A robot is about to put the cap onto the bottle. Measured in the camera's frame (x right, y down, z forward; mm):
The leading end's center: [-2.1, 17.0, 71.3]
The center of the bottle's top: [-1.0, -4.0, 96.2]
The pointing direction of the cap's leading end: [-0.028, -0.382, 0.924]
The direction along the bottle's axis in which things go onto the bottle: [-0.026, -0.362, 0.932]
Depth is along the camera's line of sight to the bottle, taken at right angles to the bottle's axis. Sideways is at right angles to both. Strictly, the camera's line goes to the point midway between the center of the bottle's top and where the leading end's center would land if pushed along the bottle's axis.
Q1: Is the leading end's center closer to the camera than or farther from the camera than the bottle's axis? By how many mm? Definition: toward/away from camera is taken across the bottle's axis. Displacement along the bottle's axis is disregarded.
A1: 10.5 mm farther
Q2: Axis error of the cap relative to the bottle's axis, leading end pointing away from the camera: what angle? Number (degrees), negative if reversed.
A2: -1
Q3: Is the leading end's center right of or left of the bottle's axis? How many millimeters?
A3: 2.1 mm left
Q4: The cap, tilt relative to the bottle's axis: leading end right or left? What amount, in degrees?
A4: 0°
